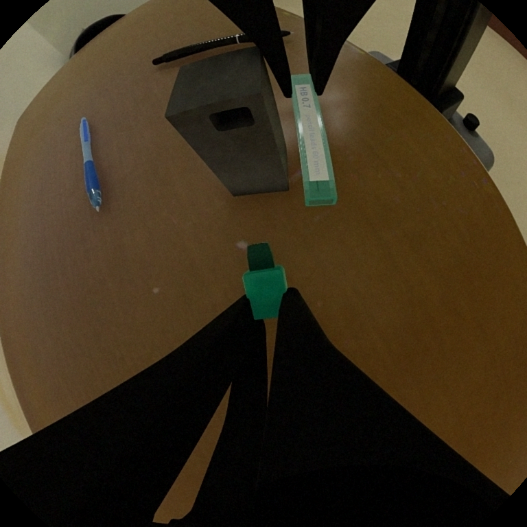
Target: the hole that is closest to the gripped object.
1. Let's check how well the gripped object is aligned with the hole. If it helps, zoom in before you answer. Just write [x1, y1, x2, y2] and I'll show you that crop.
[110, 60, 430, 380]
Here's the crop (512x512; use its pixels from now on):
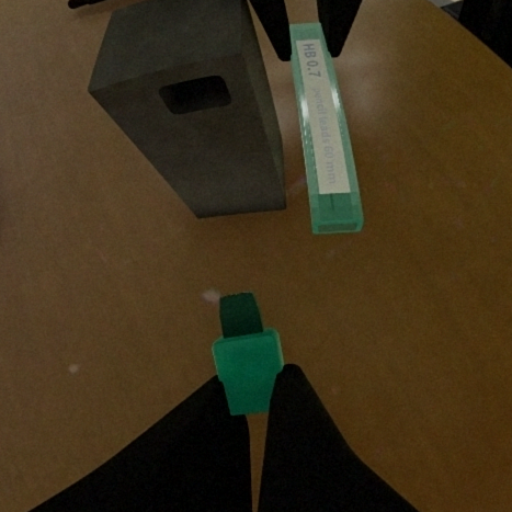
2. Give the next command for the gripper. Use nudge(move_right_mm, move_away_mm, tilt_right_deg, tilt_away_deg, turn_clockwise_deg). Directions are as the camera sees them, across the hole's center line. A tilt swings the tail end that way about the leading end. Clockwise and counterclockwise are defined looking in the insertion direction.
nudge(-7.8, -1.4, -12, -16, 0)
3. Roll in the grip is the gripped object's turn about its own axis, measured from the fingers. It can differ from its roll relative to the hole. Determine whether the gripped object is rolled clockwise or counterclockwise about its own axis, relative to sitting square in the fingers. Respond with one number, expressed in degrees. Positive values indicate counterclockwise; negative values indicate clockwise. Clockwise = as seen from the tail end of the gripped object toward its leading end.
2
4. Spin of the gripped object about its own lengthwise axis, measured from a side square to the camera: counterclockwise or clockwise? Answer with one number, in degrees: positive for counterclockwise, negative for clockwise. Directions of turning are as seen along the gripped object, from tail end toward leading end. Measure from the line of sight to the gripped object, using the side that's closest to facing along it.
12
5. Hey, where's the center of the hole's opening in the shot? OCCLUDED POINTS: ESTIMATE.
(195, 95)
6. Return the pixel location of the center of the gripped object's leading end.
(236, 294)
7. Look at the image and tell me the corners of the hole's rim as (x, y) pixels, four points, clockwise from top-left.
(155, 88), (221, 73), (233, 104), (172, 115)
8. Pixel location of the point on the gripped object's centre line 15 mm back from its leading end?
(254, 383)
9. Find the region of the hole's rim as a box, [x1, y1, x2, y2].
[155, 73, 233, 115]
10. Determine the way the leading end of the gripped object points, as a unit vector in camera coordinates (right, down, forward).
[-0.19, -0.97, -0.15]
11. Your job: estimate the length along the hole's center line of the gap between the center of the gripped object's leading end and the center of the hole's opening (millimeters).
39.6 mm
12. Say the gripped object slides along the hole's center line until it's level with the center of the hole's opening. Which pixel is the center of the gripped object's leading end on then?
(235, 101)
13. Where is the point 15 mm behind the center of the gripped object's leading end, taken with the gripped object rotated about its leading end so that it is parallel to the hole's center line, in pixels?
(237, 389)
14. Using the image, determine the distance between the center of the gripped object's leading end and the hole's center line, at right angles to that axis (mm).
8.0 mm
